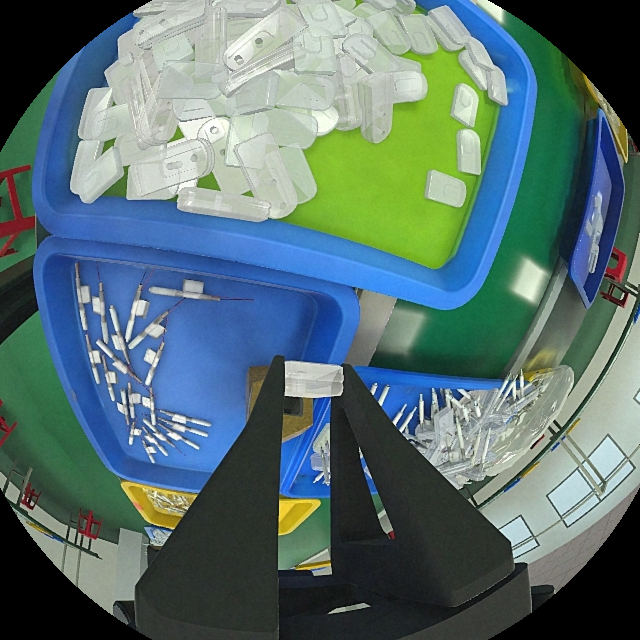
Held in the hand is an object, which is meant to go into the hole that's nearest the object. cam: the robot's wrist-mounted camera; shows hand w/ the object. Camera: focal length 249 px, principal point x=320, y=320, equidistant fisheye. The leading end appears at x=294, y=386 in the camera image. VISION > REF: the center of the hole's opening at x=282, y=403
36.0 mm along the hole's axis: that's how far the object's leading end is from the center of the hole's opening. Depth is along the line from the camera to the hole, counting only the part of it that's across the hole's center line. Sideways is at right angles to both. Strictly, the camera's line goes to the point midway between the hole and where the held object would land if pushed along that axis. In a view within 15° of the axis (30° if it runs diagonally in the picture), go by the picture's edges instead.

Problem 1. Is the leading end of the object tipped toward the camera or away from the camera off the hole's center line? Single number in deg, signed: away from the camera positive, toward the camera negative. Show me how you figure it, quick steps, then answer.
Leading end at x=294, y=386
30 mm back along its center line: x=304, y=382
If it were straight, that would be at x=310, y=358
The difference has a component of 21.2 px toward the camera
At about 2.14 px/mm, that's 21.2 / 2.14 = 9.9 mm
Its tail end leans asin(9.9 / 30) = 19° that way, so its leading end points away from the camera
So: 19
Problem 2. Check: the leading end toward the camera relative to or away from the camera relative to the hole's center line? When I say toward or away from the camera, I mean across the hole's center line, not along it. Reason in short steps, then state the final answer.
Leading end at x=294, y=386, hole at x=282, y=403
Gap along the axis ≈ 36.0 mm
Pushed straight in, it lands at x=281, y=407
Its miss has a component of 4.0 px toward the camera
Scale that way ≈ 1.44 px/mm
Offset = 4.0 / 1.44 = 2.8 mm
So: Toward
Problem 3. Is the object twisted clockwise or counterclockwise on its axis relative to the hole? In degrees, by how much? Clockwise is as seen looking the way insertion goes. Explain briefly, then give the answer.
Across its leading end, its midline runs from x=293, y=396 to x=294, y=377
Matched to the hole, that would run from x=293, y=396 to x=295, y=377
So it's rolled about 2° counterclockwise
So: 2 deg counterclockwise
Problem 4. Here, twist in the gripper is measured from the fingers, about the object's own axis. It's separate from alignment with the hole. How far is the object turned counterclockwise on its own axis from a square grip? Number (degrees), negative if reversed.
1
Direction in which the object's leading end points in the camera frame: [-0.24, 0.32, 0.92]
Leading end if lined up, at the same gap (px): x=295, y=381
